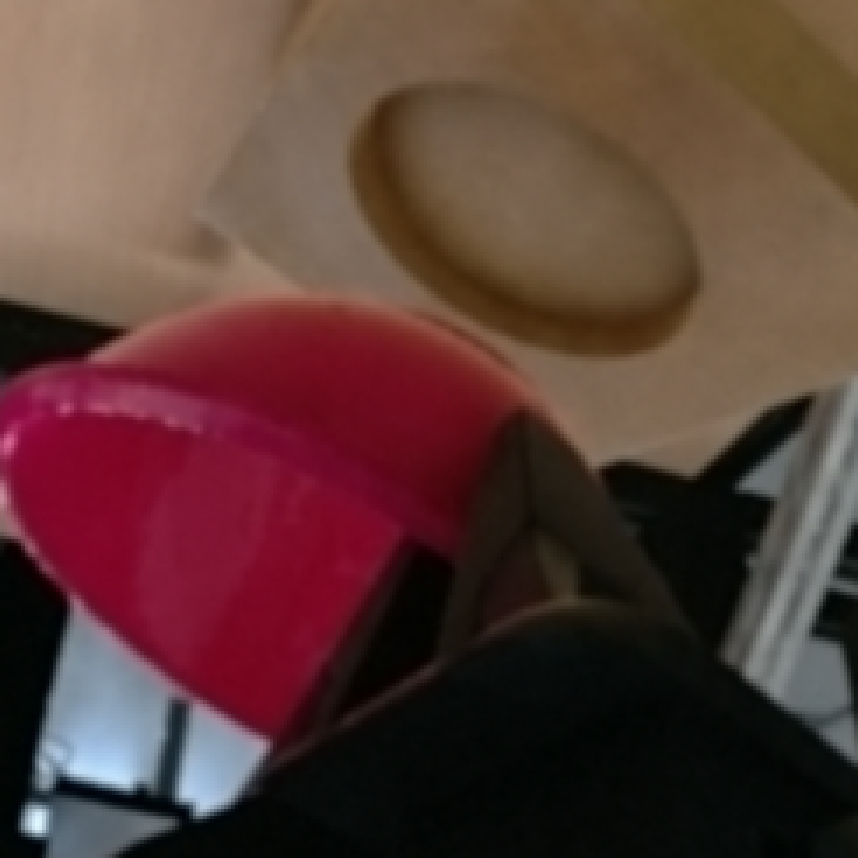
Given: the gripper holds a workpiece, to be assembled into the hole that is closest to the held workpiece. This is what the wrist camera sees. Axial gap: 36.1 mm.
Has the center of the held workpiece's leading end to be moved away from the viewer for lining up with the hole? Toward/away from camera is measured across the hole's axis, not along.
no

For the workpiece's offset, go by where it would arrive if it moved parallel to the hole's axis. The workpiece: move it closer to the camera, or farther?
Closer

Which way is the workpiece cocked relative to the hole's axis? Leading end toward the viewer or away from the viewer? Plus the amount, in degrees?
8 degrees away

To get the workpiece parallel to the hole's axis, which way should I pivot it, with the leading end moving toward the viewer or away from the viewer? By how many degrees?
8 degrees toward
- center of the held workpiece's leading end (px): (428, 411)
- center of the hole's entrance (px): (516, 232)
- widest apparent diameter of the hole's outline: 386 px
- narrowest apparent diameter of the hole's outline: 230 px
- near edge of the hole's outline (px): (582, 119)
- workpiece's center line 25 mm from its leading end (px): (365, 519)
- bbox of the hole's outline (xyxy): [347, 80, 701, 357]
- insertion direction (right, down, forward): [0.44, -0.81, 0.39]
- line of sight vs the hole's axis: 54 degrees
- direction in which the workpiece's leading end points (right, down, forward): [0.41, -0.75, 0.52]
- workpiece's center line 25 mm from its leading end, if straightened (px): (362, 527)
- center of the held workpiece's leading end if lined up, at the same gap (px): (428, 381)
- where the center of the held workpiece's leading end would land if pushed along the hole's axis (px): (513, 265)
